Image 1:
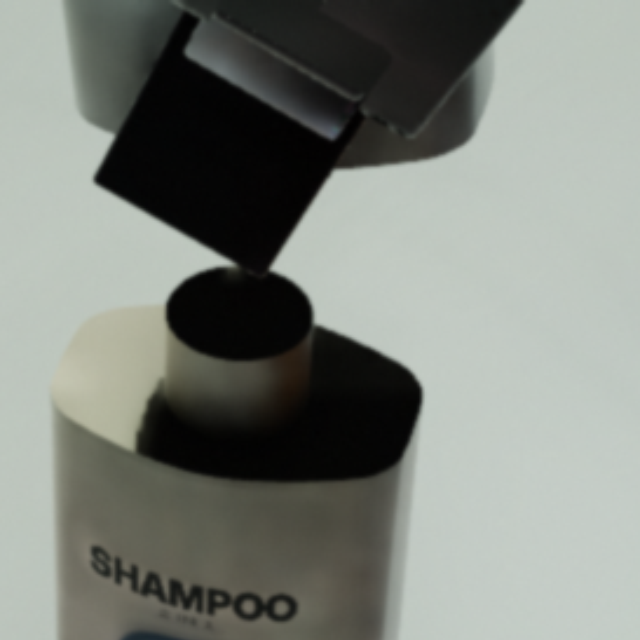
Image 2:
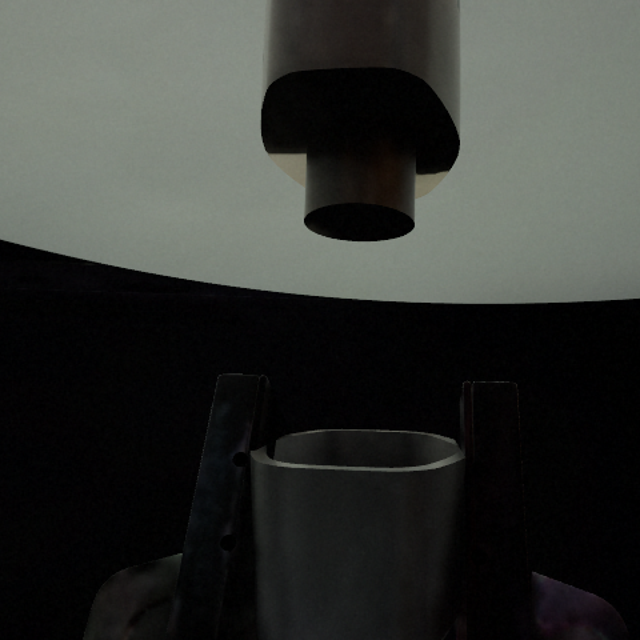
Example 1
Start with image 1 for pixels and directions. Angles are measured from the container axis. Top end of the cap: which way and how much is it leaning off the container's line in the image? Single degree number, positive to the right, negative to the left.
-5°
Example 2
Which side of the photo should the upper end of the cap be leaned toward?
The right.
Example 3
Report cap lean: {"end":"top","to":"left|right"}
{"end":"top","to":"left"}
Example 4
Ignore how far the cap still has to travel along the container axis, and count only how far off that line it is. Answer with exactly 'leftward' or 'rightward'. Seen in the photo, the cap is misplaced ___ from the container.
rightward
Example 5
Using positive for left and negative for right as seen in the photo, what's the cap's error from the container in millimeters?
-4 mm
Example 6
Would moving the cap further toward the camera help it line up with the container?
No
